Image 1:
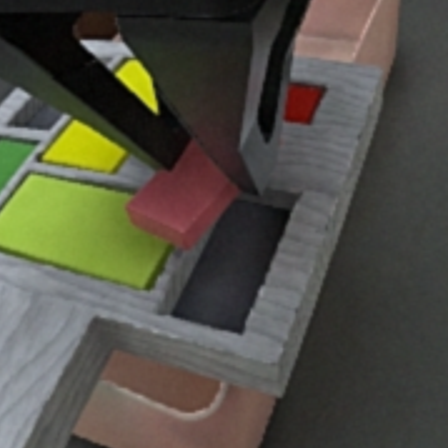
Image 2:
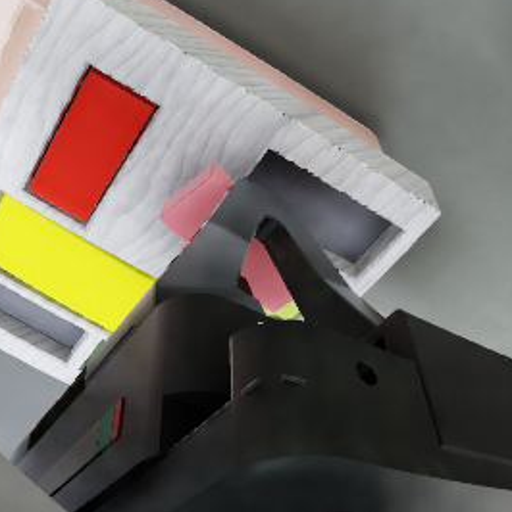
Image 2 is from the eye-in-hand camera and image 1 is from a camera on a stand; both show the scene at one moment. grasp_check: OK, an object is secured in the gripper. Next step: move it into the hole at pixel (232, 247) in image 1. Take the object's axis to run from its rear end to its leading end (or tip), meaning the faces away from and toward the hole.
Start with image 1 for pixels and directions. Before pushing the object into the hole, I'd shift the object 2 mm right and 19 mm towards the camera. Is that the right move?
No. Turn the object 14° counterclockwise, as seen from its rear end. Then make that move, and guide it straight in.
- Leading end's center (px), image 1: (209, 183)
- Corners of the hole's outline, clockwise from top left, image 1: (224, 177), (301, 190), (241, 334), (153, 311)
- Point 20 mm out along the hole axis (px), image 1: (220, 189)
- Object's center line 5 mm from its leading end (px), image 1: (206, 169)
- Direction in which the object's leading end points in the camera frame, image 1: [0.09, 0.61, 0.79]
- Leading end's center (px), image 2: (246, 234)
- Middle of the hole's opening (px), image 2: (316, 220)
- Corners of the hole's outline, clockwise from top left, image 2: (268, 147), (405, 230), (356, 282), (222, 208)
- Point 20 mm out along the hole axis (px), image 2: (320, 266)
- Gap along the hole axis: 5 mm
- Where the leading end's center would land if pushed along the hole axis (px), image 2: (246, 223)
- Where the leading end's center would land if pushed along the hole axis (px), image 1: (212, 197)
